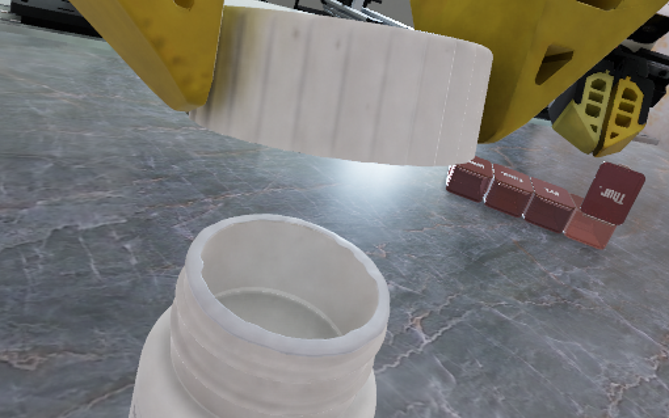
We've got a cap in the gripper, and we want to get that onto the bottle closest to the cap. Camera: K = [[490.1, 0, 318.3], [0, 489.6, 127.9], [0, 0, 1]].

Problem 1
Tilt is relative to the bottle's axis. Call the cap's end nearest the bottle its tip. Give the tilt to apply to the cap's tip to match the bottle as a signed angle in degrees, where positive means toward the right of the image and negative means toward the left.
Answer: -9°
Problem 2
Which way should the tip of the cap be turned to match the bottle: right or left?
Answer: Left
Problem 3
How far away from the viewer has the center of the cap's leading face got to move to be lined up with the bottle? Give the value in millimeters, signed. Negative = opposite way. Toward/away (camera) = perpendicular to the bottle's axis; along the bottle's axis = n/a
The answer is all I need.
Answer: 2.5
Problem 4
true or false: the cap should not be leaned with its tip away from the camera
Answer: false
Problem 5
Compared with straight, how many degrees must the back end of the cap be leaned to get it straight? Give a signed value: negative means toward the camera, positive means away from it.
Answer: -10°
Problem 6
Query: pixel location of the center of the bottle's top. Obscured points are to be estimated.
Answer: [291, 269]
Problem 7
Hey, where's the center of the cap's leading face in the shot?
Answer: [330, 129]
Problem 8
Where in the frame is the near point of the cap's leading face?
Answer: [315, 156]
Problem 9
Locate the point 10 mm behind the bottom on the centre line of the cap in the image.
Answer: [340, 62]
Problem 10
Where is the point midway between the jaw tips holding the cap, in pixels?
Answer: [347, 128]
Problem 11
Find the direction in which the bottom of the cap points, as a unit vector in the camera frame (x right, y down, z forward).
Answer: [-0.15, 0.98, 0.15]
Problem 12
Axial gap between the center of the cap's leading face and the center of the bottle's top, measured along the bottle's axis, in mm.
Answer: 27.1 mm
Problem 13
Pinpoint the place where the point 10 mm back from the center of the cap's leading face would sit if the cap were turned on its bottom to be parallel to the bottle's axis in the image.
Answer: [349, 65]
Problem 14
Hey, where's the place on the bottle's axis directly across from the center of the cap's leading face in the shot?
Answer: [337, 126]
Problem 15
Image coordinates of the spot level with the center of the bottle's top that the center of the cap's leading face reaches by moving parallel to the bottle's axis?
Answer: [284, 276]
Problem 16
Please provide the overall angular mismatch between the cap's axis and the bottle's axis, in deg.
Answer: 13
